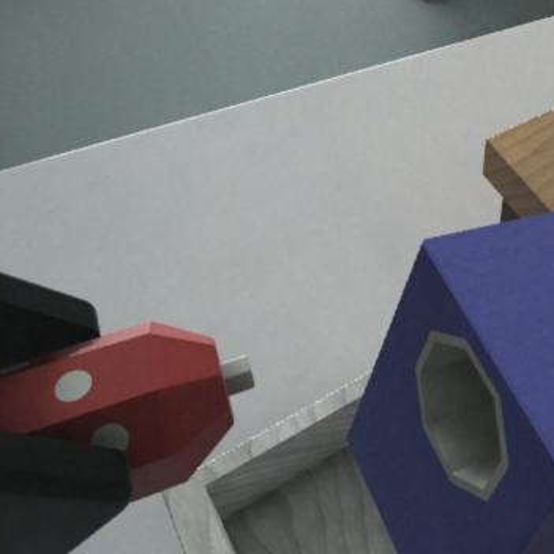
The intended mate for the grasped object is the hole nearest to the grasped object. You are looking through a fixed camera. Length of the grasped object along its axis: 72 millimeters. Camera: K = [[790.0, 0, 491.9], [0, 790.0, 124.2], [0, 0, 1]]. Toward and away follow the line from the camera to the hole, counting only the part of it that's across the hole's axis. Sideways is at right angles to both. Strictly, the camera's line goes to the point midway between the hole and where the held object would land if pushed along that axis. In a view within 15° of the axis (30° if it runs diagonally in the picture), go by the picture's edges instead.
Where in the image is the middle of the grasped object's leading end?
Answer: [251, 370]

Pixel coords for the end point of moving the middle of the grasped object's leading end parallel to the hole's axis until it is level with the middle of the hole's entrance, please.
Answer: [423, 322]

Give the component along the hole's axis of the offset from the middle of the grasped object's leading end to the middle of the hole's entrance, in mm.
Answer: 30.4 mm

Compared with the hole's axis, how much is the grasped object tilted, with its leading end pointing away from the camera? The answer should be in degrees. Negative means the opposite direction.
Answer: -16

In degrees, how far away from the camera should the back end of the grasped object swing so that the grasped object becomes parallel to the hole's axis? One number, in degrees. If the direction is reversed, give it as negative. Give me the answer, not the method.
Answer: -16

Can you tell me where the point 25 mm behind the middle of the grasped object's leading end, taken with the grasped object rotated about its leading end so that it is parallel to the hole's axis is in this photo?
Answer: [67, 423]

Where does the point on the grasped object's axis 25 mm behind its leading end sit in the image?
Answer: [71, 431]

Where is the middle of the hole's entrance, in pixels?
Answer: [458, 413]

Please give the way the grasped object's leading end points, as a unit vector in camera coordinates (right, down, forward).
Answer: [0.91, -0.23, 0.36]

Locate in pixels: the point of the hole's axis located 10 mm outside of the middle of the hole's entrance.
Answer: [405, 432]

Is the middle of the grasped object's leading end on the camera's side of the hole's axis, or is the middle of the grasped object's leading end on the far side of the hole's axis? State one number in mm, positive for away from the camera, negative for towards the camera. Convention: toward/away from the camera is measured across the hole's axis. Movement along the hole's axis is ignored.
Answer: 3.2

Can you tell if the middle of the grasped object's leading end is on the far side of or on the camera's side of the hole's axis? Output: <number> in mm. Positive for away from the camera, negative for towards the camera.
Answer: 3.2

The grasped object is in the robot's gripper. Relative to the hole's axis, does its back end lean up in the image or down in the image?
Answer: Down

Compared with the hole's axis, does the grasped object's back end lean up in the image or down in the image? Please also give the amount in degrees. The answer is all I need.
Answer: Down, 2°
